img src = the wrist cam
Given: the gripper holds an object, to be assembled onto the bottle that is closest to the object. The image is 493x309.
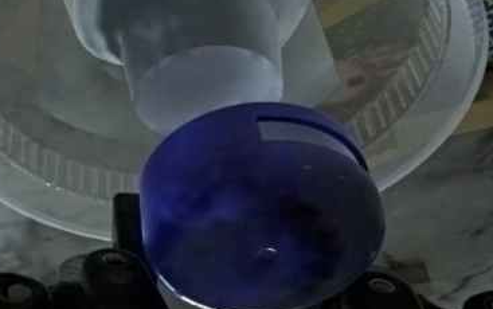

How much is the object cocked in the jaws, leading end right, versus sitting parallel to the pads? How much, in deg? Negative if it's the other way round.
0
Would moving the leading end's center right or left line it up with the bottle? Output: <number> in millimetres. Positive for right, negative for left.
-5.0
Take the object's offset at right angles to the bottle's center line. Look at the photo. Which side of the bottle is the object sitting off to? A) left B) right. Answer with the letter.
B
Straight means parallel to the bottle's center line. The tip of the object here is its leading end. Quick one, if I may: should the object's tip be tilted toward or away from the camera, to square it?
Toward
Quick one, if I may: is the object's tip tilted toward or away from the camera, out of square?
Away
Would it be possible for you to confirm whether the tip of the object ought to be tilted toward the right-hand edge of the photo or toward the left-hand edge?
It ought to be tilted toward the right-hand edge.
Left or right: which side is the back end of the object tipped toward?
Right
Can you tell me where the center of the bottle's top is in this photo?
[207, 97]
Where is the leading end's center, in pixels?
[249, 185]
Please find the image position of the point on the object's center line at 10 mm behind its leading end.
[260, 229]
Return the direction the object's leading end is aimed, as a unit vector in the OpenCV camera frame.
[0.01, -0.61, 0.79]
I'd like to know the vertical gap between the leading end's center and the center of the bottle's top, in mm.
22.2 mm
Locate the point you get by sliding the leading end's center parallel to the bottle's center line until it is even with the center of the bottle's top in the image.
[231, 92]
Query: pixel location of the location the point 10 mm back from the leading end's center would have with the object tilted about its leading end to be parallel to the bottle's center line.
[259, 235]
